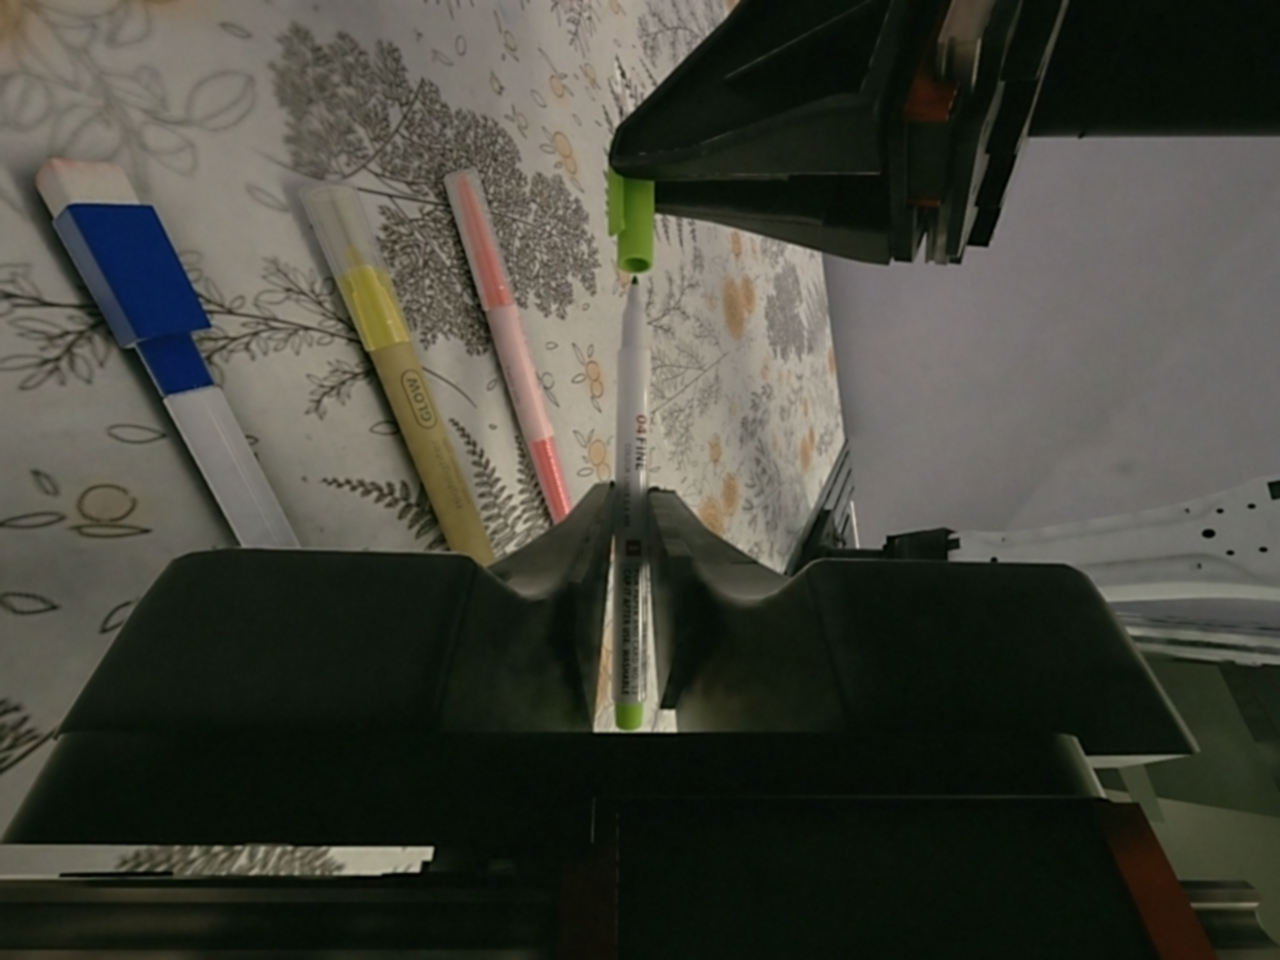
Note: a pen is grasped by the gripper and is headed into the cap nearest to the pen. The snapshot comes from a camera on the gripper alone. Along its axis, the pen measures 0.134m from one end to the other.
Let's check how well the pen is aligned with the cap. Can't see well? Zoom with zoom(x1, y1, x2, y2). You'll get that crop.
zoom(580, 230, 720, 370)
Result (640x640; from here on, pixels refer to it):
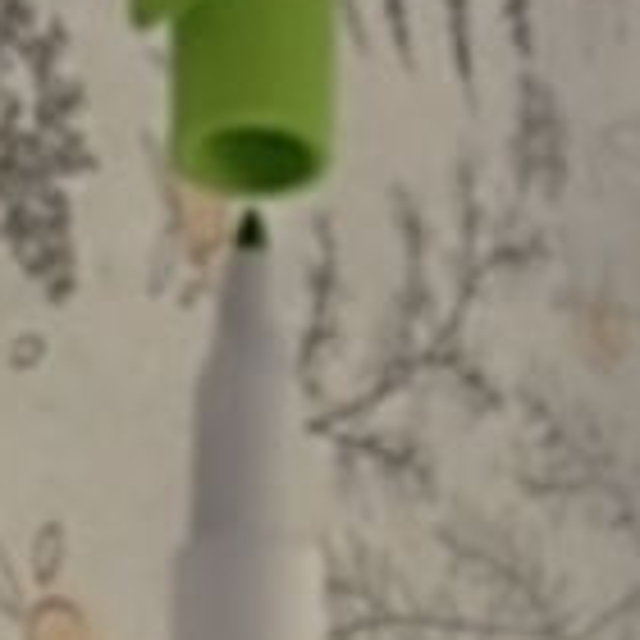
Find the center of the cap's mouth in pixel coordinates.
(252, 159)
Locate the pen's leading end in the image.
(251, 206)
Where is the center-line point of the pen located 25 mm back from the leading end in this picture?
(245, 578)
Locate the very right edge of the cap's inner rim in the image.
(314, 159)
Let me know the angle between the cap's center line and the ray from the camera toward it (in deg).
61°
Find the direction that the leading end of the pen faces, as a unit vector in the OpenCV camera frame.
[0.01, -1.00, 0.05]
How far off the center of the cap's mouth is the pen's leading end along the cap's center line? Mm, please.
4.3 mm
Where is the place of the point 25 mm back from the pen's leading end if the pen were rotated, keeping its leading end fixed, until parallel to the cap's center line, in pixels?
(248, 573)
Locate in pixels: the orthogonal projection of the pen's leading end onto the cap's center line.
(251, 219)
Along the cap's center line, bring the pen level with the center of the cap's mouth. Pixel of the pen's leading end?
(251, 144)
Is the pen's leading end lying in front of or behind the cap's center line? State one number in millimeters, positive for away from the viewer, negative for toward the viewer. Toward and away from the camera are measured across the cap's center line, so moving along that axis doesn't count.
-1.8
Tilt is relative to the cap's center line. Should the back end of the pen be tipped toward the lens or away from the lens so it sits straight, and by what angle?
Toward the lens, 3°
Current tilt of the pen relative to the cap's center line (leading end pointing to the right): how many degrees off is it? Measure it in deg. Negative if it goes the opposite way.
0
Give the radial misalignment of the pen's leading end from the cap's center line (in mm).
1.8 mm
